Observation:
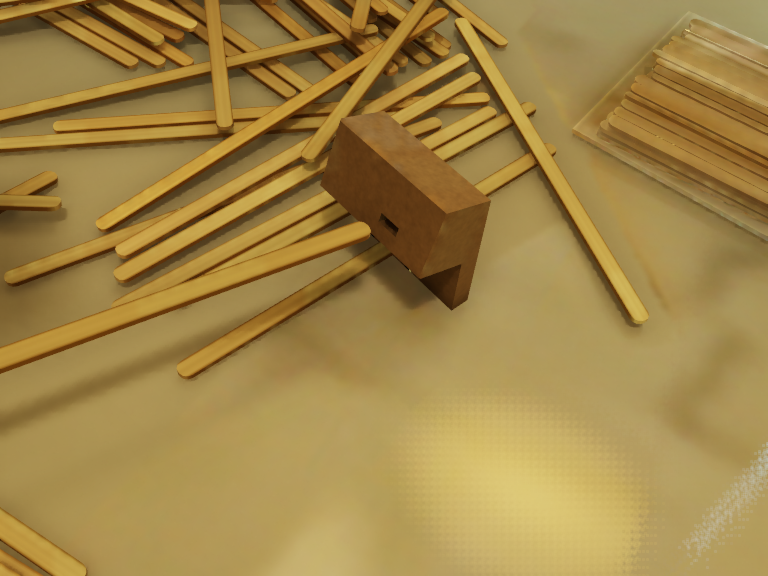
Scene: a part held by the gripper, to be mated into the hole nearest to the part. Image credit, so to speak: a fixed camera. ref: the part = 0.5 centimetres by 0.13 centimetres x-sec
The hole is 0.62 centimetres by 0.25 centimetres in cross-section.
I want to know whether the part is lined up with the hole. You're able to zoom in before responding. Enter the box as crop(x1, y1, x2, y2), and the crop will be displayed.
crop(250, 150, 440, 340)
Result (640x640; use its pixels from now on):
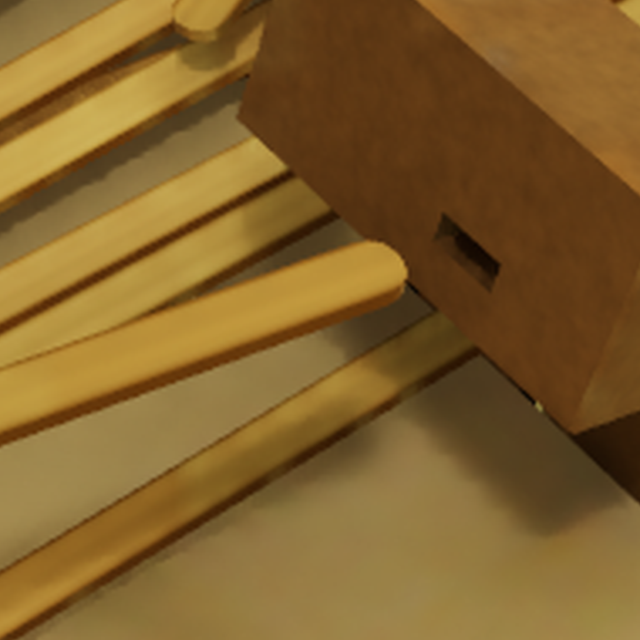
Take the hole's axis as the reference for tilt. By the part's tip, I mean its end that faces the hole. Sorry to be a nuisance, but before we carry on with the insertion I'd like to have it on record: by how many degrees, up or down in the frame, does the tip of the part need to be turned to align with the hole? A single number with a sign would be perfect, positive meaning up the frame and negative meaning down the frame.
-3°
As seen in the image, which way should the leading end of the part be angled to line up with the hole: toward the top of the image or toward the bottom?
bottom
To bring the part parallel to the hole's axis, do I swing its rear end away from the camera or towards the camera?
towards
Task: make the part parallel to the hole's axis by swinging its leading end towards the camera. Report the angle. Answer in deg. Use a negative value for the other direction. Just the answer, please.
-16
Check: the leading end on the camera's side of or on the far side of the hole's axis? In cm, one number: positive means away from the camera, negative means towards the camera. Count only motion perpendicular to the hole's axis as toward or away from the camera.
-0.09
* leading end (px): [399, 263]
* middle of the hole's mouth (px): [466, 252]
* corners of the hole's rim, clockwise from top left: [443, 211], [501, 265], [490, 293], [432, 240]
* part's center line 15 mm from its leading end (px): [204, 333]
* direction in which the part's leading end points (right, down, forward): [0.84, -0.33, 0.42]
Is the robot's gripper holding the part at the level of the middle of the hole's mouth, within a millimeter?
no
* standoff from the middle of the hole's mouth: 0.71 cm
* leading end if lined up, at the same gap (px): [392, 274]
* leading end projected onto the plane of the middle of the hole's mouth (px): [472, 241]
